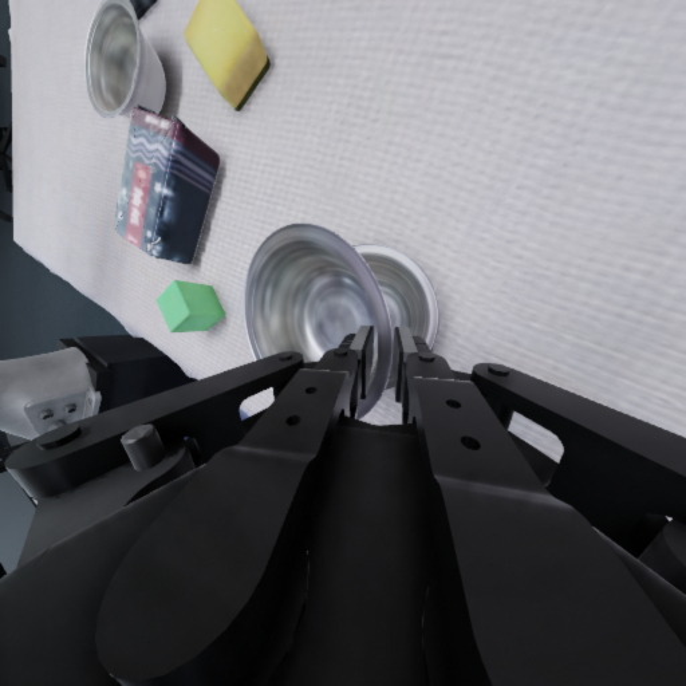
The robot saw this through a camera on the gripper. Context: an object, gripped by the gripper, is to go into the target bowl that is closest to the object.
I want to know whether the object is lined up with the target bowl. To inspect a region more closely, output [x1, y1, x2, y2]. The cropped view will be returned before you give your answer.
[230, 190, 500, 460]
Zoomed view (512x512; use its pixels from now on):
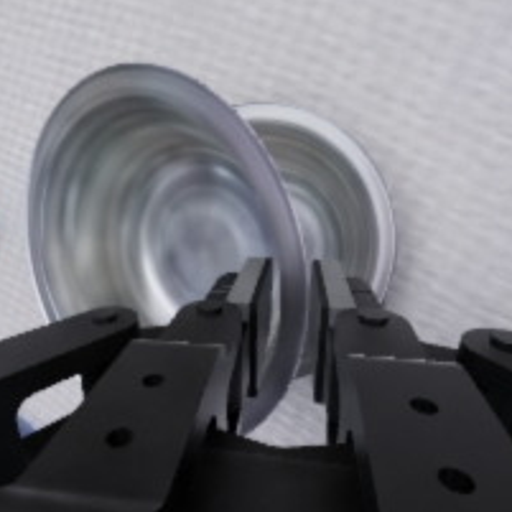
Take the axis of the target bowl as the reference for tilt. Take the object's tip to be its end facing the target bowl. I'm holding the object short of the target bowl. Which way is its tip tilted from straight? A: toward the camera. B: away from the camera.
A
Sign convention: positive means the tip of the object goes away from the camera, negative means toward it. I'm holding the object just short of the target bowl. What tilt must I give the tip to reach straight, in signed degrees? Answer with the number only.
16
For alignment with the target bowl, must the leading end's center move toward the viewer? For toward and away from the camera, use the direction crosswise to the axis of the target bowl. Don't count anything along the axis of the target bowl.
yes
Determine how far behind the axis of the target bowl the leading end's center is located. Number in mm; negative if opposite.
+12
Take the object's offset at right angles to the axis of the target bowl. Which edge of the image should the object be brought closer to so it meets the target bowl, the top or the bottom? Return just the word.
top
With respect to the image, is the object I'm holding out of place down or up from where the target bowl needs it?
down
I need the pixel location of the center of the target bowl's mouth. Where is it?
(244, 248)
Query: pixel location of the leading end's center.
(206, 254)
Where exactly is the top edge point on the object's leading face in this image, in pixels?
(196, 171)
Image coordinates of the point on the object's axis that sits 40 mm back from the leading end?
(140, 273)
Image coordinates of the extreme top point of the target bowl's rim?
(241, 119)
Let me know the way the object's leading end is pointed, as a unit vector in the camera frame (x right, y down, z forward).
[0.59, -0.24, 0.77]
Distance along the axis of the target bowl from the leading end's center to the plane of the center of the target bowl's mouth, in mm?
Hard to tell from this far: roughly 9 to 29 mm. A closer look would settle it.
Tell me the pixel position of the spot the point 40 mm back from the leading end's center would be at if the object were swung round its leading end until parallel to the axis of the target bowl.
(163, 256)
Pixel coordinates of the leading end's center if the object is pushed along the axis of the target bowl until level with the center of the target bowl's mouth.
(221, 253)
